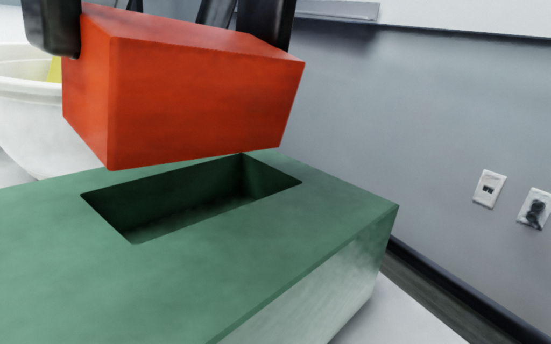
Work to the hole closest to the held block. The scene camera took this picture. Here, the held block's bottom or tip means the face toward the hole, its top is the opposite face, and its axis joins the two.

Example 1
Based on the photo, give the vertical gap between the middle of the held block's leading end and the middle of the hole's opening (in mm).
15.5
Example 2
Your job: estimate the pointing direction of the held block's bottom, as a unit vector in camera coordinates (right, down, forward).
[-0.30, 0.83, 0.48]
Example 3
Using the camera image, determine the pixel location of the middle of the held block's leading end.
[186, 135]
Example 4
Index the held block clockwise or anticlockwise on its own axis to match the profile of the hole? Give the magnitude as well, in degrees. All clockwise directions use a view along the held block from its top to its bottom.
1 deg anticlockwise
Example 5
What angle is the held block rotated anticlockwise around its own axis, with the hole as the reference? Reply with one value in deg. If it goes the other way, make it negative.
-1
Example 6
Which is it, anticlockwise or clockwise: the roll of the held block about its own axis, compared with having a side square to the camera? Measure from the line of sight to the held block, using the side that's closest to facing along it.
anticlockwise
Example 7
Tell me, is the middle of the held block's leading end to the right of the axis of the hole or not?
no
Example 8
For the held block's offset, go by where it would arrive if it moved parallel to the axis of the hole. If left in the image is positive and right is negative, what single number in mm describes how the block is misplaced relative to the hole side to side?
+5.8 mm
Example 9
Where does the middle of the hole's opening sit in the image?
[204, 187]
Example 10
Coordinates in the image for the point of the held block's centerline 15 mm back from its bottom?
[194, 88]
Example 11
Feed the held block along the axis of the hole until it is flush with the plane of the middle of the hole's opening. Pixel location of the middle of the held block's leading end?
[186, 180]
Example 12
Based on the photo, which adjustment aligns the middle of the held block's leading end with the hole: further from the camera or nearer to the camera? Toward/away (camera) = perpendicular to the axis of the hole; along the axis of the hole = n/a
nearer
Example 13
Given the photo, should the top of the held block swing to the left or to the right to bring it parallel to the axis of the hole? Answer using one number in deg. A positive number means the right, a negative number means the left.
-9
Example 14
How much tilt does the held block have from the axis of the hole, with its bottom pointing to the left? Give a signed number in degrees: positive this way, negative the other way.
9
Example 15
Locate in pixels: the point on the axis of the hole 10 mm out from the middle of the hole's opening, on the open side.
[205, 158]
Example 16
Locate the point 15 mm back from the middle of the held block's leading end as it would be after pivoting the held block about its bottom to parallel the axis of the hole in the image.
[186, 85]
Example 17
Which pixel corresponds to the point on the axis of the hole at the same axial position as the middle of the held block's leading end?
[205, 141]
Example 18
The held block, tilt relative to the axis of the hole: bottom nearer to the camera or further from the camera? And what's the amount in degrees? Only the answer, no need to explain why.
8 deg further
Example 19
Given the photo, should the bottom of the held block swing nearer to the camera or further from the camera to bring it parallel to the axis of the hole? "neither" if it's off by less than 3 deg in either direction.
nearer
